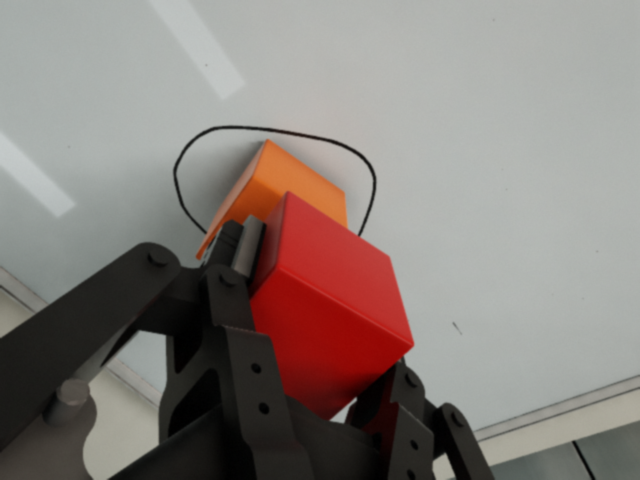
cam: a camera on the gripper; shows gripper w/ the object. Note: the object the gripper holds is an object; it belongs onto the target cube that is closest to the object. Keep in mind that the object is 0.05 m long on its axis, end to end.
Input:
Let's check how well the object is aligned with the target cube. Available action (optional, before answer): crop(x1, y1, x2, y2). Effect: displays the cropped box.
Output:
crop(140, 90, 500, 450)
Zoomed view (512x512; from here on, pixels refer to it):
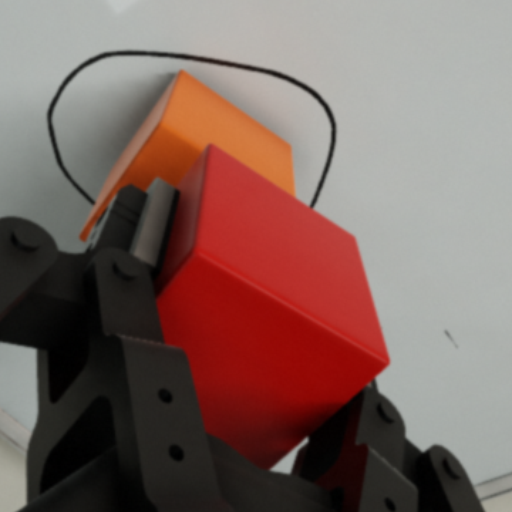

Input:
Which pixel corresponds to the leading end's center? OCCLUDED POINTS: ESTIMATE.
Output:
(233, 252)

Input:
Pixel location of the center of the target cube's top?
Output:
(186, 227)

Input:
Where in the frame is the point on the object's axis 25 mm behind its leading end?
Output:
(231, 308)

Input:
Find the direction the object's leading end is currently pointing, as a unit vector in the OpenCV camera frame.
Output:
[-0.01, -0.50, 0.86]

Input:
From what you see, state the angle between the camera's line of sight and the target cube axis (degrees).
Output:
34°

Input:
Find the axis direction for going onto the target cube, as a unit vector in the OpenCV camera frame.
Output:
[0.02, -0.52, 0.85]

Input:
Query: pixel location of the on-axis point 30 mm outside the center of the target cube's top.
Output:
(173, 288)

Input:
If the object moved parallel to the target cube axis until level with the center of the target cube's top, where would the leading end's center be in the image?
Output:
(236, 223)

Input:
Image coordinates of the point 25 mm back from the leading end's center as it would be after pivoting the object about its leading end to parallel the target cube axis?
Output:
(229, 310)

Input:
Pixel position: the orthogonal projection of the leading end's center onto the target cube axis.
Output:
(179, 256)

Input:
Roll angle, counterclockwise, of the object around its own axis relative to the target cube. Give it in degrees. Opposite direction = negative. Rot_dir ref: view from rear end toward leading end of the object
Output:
0

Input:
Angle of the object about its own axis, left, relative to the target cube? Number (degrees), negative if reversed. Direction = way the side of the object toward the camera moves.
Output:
0

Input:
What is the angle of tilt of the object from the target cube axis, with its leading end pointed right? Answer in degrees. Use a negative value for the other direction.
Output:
-1

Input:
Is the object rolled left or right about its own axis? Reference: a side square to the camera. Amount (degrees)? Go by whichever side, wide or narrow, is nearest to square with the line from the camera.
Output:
right, 33°

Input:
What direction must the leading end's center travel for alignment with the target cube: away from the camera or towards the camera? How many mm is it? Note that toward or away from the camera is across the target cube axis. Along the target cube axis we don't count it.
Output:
away, 4.2 mm

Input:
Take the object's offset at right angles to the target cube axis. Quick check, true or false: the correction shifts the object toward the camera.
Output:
False
